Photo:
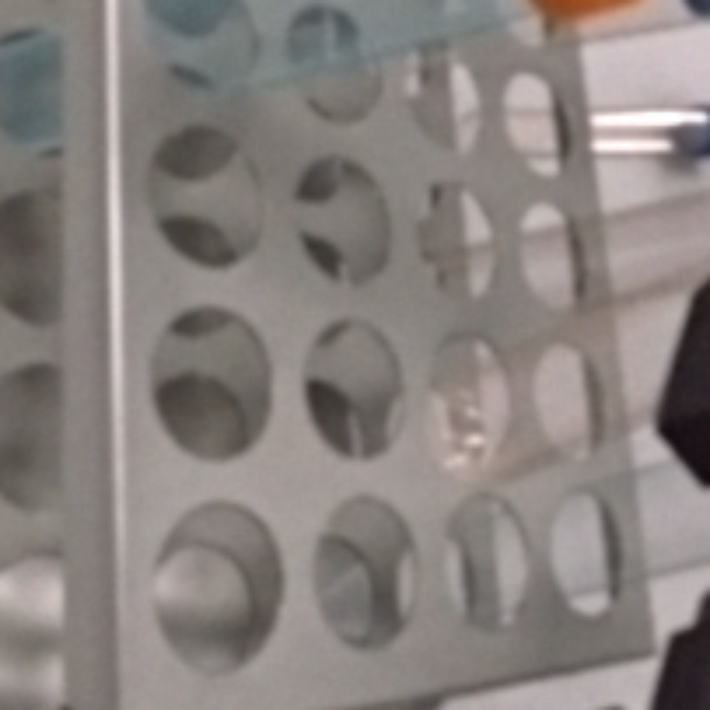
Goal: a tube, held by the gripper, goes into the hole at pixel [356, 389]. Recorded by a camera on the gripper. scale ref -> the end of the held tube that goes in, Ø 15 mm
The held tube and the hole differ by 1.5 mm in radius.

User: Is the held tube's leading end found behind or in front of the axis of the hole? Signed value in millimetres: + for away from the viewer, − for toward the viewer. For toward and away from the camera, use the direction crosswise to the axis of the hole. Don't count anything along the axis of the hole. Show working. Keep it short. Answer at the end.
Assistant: Leading end at [441, 443], hole at [356, 389]
Gap along the axis ≈ 17.1 mm
Pushed straight in, it lands at [338, 471]
Its miss has a component of 34.1 px toward the viewer
Scale that way ≈ 5.63 px/mm
Offset = 34.1 / 5.63 = 6.1 mm
So: -6.1
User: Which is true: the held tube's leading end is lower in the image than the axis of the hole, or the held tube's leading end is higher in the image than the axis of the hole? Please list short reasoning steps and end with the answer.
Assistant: Leading end at [441, 443], hole at [356, 389]
Gap along the axis ≈ 17.1 mm
Pushed straight in, it lands at [338, 471]
Its miss has a component of 74.2 px toward the bottom of the picture
Scale that way ≈ 7.77 px/mm
Offset = 74.2 / 7.77 = 9.5 mm
So: Lower
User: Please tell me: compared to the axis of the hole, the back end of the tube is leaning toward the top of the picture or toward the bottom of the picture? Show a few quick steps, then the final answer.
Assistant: Leading end at [441, 443]
30 mm back along its center line: [636, 359]
If it were straight, that would be at [639, 390]
The difference has a component of 29.9 px toward the top of the picture
At about 8.56 px/mm, that's 29.9 / 8.56 = 3.5 mm
Its back end leans asin(3.5 / 30) = 7° that way, so its leading end points toward the bottom of the picture
So: Up
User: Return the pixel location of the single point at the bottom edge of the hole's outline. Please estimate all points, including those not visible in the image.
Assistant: [370, 458]
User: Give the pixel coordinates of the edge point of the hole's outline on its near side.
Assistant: [305, 402]
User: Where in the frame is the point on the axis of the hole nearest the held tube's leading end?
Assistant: [456, 360]
